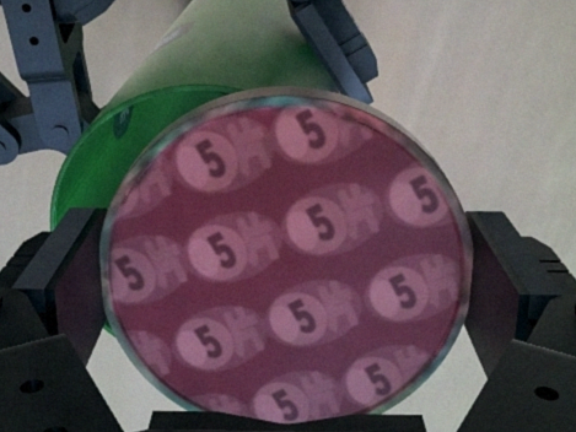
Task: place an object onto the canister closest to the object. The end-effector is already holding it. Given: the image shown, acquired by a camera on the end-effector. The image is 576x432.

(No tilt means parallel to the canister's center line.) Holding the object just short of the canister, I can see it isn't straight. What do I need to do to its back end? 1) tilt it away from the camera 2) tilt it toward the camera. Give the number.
1
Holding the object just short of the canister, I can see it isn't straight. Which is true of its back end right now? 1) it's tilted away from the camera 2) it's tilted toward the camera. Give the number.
2
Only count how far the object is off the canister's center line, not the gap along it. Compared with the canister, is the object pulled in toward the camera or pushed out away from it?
Pulled in
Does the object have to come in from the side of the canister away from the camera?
No
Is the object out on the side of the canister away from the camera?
No
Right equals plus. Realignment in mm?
-17 mm
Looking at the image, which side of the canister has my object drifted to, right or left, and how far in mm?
Right, 17 mm
